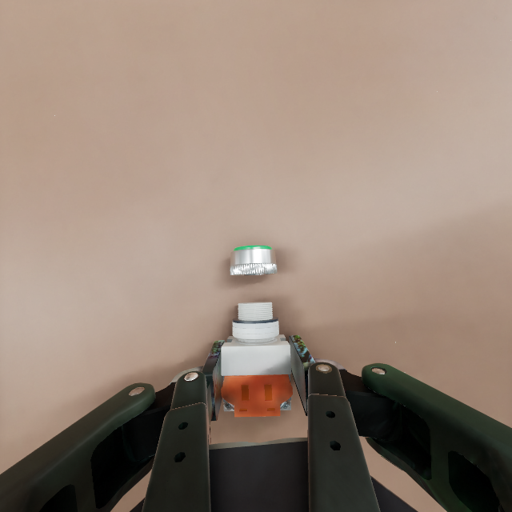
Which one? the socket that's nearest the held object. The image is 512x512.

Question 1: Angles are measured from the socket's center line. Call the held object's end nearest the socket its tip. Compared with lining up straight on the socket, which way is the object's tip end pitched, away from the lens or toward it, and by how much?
Away from the lens, 4°
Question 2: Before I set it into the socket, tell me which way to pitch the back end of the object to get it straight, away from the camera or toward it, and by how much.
Away from the camera by 4°
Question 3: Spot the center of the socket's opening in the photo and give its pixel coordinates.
[253, 274]
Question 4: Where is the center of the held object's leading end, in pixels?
[255, 302]
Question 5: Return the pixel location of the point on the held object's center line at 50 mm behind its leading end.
[257, 392]
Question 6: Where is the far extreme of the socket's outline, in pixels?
[253, 275]
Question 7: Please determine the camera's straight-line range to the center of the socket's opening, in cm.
12.8 cm
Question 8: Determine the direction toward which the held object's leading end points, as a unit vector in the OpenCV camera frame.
[-0.03, -0.98, 0.18]
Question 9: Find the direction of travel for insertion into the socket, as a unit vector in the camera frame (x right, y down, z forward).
[-0.04, -0.99, 0.11]
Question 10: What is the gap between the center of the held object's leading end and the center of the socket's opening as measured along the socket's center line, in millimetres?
17.2 mm
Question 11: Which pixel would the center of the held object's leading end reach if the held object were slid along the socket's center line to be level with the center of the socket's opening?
[253, 274]
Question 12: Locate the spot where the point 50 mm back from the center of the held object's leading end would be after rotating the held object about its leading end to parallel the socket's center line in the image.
[258, 389]
